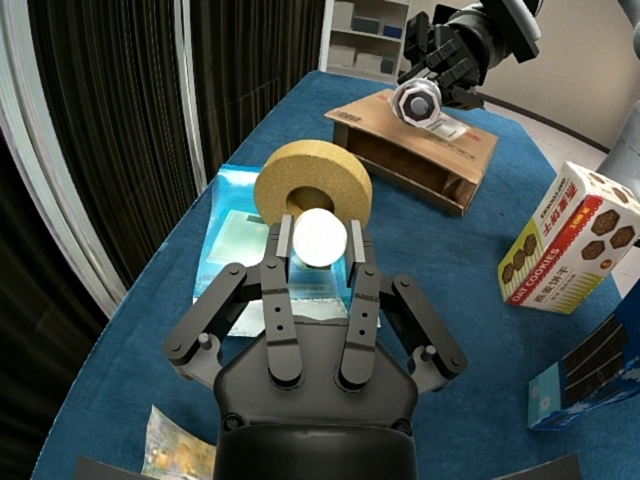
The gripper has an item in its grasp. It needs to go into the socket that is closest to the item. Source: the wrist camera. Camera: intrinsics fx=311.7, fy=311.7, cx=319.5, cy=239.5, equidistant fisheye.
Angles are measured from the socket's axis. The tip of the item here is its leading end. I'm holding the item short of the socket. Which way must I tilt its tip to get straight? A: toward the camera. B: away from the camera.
A

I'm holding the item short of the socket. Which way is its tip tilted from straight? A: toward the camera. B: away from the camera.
B

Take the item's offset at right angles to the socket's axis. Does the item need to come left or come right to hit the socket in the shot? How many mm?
Left, 9.9 mm

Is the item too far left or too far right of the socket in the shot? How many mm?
Right, 9.9 mm

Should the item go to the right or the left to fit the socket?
It should go to the left.

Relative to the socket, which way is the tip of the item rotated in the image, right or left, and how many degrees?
Left, 9 degrees

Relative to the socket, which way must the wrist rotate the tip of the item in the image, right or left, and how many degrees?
Right, 9 degrees

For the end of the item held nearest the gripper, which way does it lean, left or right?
right

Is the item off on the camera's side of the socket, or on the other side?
the camera's side

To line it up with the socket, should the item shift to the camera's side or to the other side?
the other side

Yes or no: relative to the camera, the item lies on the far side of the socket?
No
